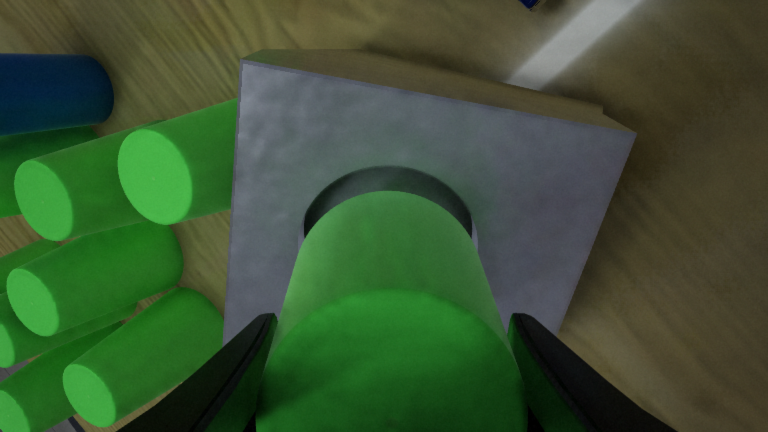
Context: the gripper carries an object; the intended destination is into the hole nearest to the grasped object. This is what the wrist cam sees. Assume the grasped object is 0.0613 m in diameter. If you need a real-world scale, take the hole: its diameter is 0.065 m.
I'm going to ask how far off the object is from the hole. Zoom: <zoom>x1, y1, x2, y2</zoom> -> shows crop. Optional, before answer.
<zoom>180, 32, 580, 432</zoom>
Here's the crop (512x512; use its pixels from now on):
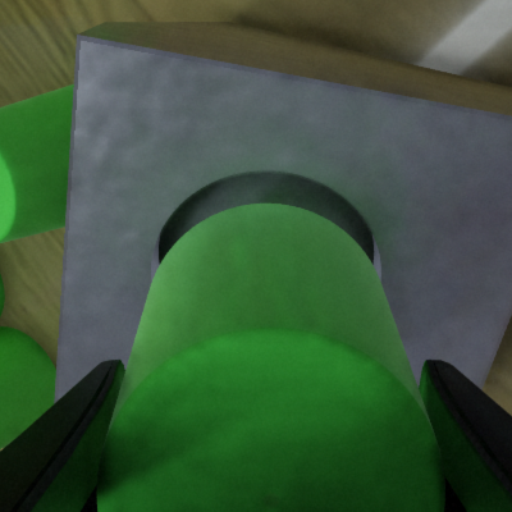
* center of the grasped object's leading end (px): [266, 324]
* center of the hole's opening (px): [265, 280]
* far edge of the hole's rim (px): [265, 374]
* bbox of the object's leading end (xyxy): [145, 203, 386, 439]
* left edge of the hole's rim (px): [151, 279]
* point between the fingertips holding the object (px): [269, 395]
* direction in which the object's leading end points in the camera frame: [0.00, -0.12, 0.99]
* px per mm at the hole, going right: 3.5
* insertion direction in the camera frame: [0.01, -0.41, 0.91]
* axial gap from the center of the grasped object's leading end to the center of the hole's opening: 21.8 mm
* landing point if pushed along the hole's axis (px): [266, 283]
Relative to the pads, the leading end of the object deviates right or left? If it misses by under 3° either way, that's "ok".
ok
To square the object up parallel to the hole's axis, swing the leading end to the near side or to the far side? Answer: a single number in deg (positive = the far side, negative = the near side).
-17.4
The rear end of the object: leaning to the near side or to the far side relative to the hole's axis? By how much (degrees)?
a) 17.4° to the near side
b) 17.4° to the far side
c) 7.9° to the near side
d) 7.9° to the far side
a
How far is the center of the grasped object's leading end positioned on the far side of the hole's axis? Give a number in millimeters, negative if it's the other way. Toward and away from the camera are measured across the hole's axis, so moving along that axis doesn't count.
0.9
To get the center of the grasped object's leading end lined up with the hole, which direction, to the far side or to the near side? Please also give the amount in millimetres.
near side, 0.9 mm
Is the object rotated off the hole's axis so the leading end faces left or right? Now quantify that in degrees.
left, 0.4°
